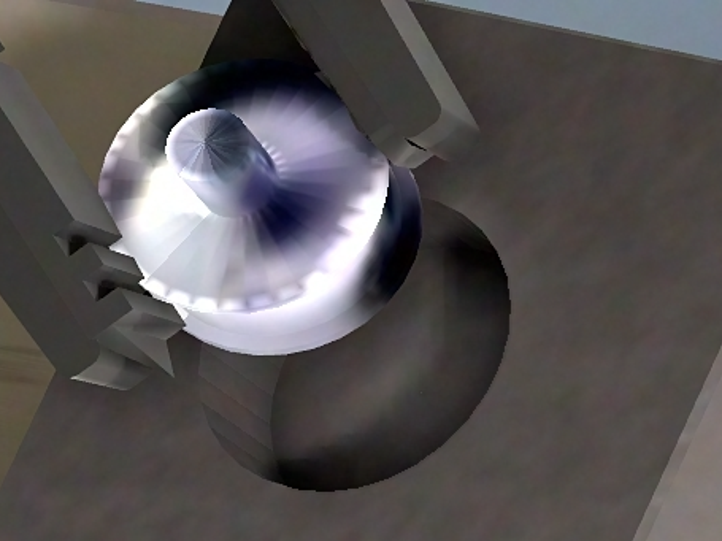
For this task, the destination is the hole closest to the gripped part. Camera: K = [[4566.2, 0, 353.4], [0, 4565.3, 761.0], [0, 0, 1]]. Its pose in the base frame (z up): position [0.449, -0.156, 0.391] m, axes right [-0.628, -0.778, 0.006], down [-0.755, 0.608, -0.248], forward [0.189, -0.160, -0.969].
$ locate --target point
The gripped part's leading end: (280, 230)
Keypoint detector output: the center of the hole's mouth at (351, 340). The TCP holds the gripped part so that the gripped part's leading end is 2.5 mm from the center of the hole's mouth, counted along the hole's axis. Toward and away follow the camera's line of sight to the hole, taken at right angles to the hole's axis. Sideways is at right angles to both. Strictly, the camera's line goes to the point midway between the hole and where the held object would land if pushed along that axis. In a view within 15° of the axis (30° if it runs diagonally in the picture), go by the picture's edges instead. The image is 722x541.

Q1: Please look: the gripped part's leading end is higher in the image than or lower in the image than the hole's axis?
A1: higher

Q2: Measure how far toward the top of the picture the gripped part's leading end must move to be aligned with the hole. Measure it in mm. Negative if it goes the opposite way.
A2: -3.5

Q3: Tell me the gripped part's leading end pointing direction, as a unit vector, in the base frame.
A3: [-0.34, -0.25, -0.91]

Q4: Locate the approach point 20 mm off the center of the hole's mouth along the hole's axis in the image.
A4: (198, 227)

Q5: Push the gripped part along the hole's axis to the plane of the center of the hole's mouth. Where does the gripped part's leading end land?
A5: (298, 244)

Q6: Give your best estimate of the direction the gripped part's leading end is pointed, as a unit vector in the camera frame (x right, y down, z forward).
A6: [0.40, 0.33, 0.85]

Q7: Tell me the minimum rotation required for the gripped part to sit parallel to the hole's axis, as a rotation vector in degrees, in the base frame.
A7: [-6, 9, 0]

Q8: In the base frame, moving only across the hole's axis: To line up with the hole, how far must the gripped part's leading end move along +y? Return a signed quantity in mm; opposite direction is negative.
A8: +2.8

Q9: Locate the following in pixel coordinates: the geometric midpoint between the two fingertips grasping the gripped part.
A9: (271, 249)

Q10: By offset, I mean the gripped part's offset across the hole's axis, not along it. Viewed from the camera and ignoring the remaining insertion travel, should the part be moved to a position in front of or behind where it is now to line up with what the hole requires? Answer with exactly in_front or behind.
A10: in_front

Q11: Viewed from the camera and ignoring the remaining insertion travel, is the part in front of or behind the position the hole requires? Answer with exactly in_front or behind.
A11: behind

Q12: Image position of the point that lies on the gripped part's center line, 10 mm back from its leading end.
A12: (225, 174)

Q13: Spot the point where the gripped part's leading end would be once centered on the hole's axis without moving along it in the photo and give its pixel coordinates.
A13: (332, 326)

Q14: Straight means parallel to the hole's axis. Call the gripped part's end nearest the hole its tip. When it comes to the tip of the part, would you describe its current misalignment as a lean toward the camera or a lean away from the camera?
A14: Away

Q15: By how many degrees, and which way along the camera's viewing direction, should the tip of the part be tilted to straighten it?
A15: 9° toward the camera
